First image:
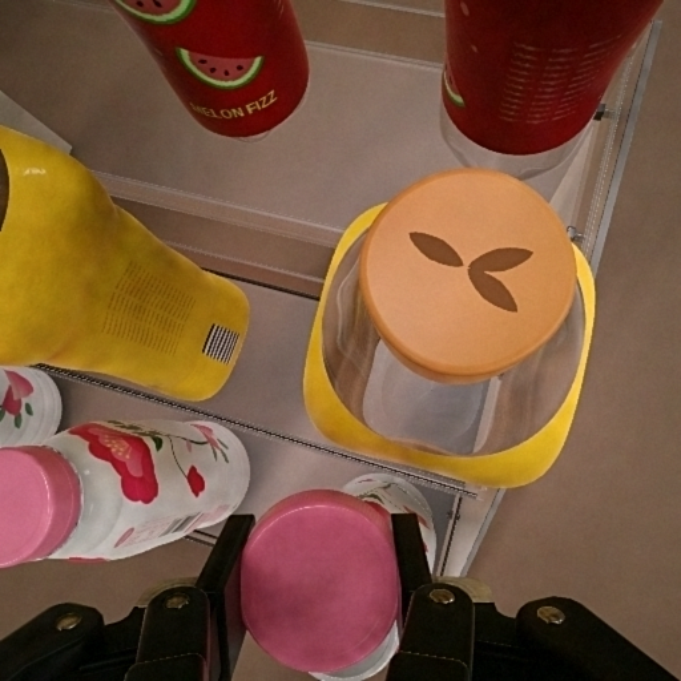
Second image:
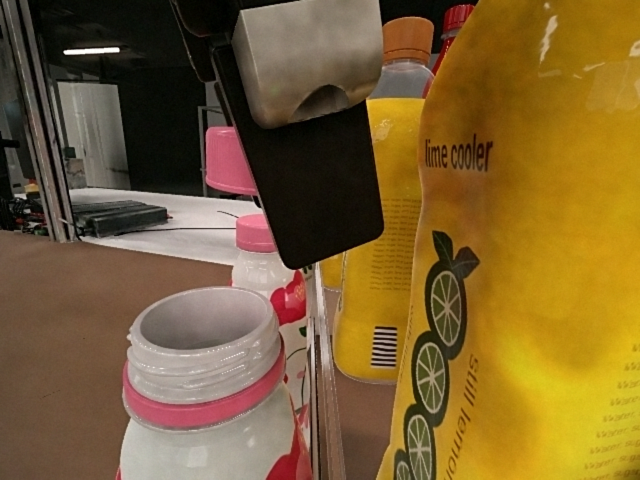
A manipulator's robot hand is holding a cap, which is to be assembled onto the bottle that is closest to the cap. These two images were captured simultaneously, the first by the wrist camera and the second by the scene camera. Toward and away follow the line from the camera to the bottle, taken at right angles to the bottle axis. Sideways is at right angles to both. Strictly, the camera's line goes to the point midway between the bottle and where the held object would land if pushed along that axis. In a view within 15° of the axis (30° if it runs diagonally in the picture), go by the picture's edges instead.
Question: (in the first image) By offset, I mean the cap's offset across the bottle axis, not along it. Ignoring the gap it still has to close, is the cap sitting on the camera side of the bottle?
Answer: Yes
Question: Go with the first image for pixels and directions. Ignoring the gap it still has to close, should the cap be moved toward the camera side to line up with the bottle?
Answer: No
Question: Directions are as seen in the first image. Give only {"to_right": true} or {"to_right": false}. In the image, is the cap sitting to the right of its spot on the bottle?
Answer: {"to_right": false}
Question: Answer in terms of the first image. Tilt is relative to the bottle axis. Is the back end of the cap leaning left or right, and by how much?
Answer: Right, 6°
